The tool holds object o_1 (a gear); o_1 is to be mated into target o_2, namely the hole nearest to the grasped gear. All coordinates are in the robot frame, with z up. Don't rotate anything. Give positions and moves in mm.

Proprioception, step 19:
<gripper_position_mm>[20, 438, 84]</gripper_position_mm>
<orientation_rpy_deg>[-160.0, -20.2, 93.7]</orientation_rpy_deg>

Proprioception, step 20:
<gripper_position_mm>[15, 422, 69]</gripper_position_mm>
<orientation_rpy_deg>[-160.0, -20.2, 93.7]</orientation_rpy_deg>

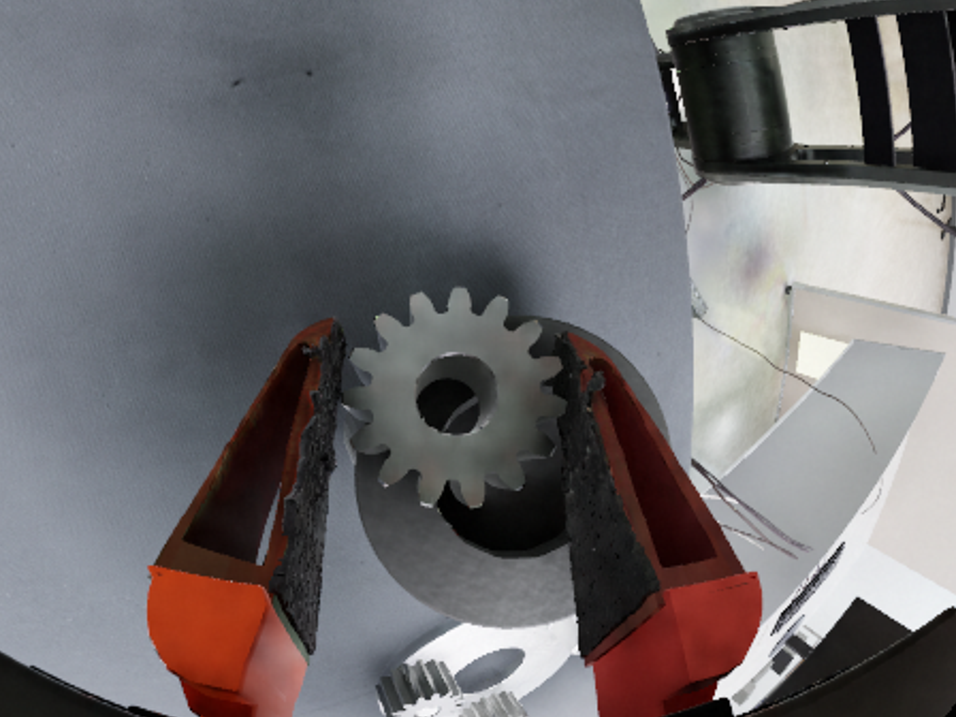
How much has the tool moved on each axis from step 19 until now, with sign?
[-5, -16, -15]
